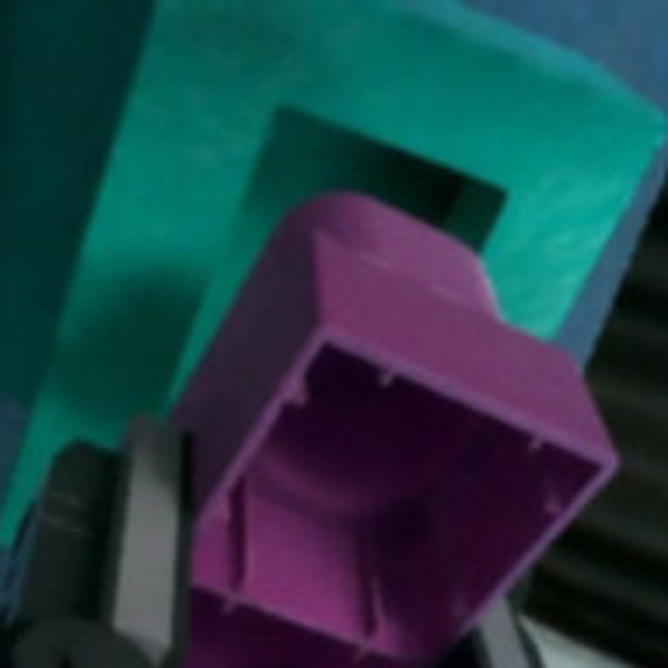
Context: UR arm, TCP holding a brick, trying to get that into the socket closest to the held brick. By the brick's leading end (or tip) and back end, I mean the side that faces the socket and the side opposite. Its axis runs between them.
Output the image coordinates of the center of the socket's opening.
(304, 359)
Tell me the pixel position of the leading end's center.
(290, 412)
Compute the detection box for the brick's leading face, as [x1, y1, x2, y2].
[101, 164, 517, 597]
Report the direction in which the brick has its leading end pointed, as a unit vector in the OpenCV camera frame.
[0.02, -0.63, 0.78]
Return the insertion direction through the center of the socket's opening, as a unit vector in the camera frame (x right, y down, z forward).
[0.02, -0.52, 0.85]
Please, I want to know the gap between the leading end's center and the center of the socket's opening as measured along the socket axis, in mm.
19.7 mm
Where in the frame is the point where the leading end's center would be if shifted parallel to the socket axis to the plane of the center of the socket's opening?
(285, 349)
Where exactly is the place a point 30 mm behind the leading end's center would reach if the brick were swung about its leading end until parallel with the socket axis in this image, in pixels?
(300, 542)
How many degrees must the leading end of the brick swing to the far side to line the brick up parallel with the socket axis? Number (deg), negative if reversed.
7
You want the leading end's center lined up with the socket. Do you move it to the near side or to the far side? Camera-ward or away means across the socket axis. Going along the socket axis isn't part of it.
far side
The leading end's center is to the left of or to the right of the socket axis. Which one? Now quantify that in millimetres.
left, 2.5 mm
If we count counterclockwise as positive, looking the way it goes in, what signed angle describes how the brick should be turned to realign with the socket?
6°
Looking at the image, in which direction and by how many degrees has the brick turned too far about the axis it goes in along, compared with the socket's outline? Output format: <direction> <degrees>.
clockwise 6
